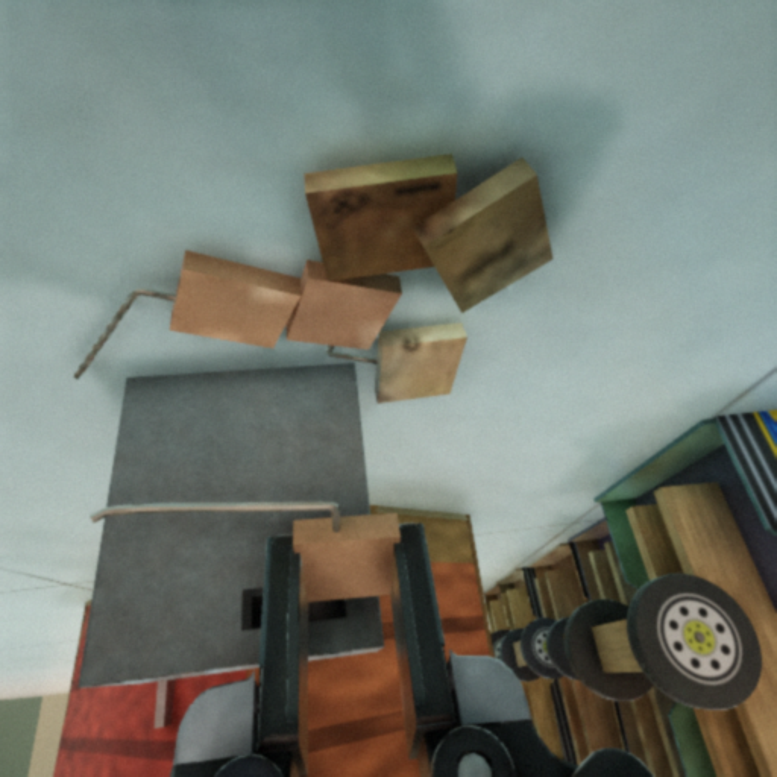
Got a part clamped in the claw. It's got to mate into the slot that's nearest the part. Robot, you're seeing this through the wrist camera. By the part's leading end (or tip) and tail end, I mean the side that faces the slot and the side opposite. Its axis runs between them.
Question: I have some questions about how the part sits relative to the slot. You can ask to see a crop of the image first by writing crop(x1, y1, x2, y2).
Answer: crop(130, 377, 530, 777)
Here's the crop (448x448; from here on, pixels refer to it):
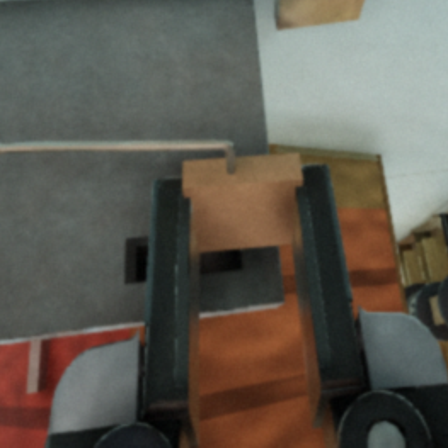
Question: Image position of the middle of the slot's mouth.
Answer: (183, 254)
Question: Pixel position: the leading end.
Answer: (244, 235)
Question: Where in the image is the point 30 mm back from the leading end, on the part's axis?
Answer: (241, 152)
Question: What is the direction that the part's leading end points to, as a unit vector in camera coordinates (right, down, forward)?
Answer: [-0.04, 0.74, 0.67]
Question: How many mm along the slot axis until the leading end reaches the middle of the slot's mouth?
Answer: Hard to tell when looking along the axis: roughly 0 to 14 mm. A look from the side would settle it.
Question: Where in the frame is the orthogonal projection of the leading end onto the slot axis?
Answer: (180, 250)
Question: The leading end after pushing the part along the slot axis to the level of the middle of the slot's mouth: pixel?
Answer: (244, 239)
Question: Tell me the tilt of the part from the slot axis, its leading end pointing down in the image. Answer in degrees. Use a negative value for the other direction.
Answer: 18
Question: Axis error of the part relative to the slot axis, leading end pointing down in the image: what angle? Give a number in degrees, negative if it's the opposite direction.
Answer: 18
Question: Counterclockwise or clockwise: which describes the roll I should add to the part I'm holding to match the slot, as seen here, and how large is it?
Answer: Counterclockwise, 2°.
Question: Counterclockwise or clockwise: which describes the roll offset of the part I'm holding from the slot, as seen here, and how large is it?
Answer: Clockwise, 2°.
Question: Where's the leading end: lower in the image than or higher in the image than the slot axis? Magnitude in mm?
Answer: Higher, 3.0 mm
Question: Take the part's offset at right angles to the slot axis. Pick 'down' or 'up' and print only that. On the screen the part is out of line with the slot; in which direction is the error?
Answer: up
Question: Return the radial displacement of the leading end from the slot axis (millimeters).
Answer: 13.2 mm
